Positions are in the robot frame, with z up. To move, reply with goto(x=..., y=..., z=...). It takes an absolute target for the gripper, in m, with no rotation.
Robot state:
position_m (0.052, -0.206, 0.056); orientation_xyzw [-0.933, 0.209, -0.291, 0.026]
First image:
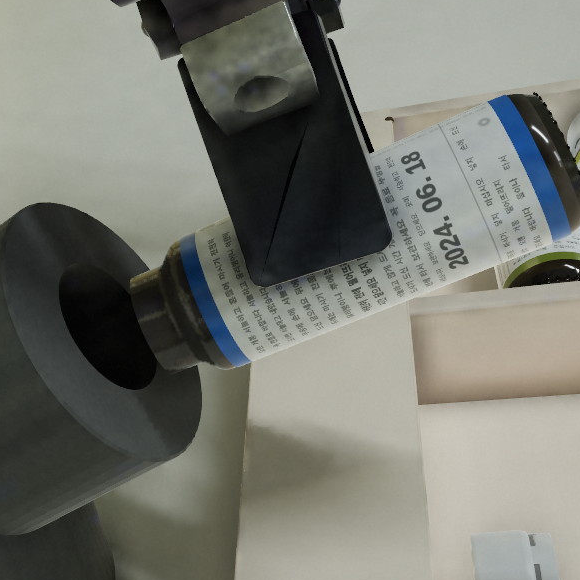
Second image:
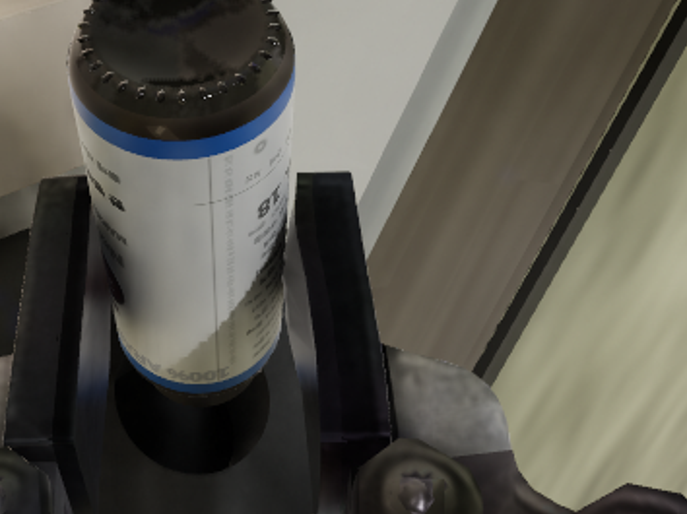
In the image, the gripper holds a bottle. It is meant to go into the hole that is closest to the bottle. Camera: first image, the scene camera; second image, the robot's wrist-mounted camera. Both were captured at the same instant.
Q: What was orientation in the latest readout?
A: [-0.933, 0.209, -0.291, 0.026]
